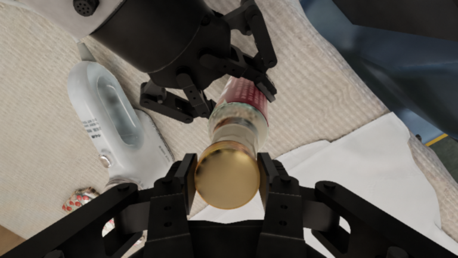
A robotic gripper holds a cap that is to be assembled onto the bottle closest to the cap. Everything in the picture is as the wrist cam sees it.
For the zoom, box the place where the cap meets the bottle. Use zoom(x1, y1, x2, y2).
zoom(180, 100, 300, 220)
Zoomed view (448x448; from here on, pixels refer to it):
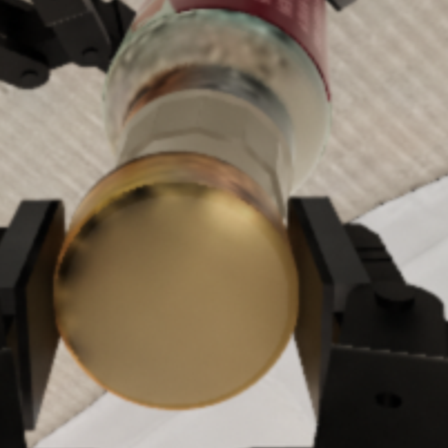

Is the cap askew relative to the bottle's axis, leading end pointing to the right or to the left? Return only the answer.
Left

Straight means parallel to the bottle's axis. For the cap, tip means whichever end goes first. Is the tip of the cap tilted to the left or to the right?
The tip is tilted to the left.

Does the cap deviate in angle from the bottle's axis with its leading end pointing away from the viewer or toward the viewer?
Away

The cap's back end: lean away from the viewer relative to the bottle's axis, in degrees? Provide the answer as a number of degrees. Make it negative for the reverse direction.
-14.9

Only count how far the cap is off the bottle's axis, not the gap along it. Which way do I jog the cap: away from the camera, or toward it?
toward
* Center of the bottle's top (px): (195, 205)
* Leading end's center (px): (177, 258)
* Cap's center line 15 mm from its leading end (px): (176, 293)
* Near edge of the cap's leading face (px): (196, 151)
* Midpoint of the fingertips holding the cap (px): (175, 262)
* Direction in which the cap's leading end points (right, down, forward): [0.00, -0.22, 0.98]
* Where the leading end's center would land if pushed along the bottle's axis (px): (186, 213)
